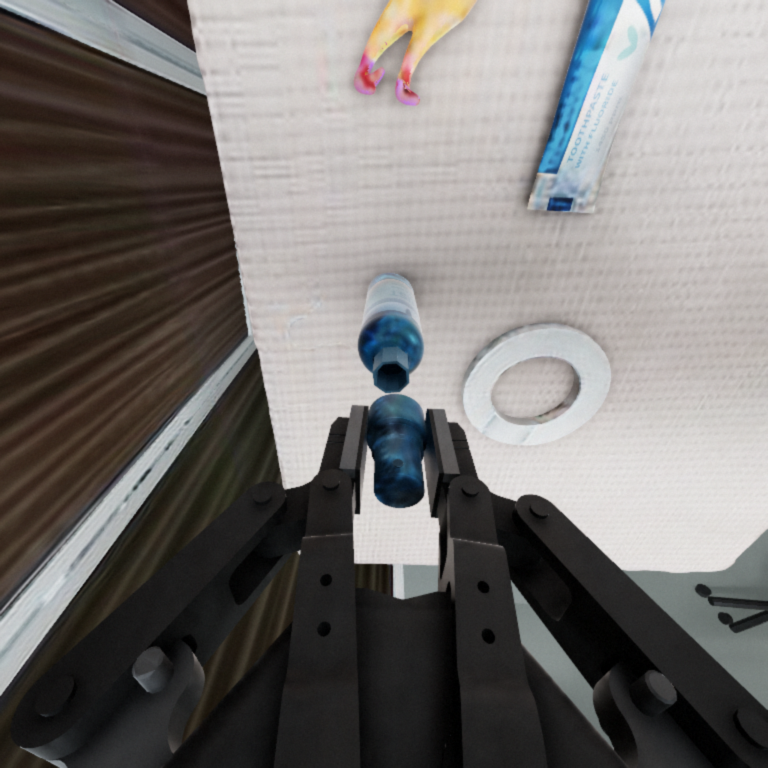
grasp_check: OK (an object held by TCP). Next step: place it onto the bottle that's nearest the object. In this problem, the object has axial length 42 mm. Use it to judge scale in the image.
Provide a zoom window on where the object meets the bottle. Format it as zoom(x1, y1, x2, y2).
zoom(280, 340, 480, 540)
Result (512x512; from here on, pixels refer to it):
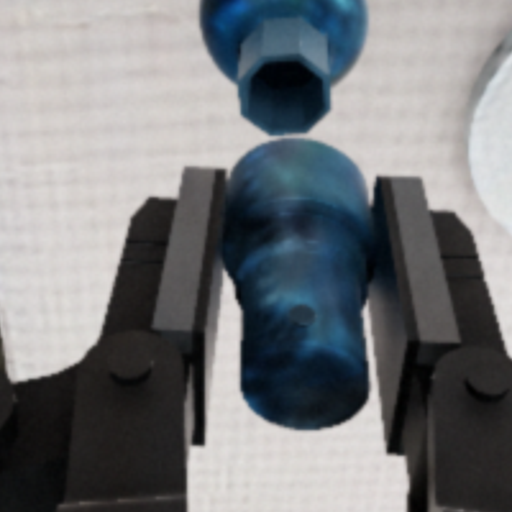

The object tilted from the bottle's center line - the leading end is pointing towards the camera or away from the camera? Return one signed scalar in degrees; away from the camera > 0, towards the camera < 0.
-1

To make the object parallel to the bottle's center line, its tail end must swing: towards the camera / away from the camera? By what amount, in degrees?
towards, 1°

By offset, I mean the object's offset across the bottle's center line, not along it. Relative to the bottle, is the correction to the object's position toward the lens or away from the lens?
Toward the lens

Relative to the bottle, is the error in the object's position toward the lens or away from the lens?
Away from the lens

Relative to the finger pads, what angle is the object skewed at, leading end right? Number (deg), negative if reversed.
0
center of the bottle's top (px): (284, 97)
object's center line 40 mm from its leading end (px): (297, 379)
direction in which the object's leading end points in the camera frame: [0.03, -0.54, 0.84]

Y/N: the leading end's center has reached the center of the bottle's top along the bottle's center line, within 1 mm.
no
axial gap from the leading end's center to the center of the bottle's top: 23.9 mm
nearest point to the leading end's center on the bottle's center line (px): (284, 168)
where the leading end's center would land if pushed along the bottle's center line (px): (295, 119)
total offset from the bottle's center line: 5.6 mm
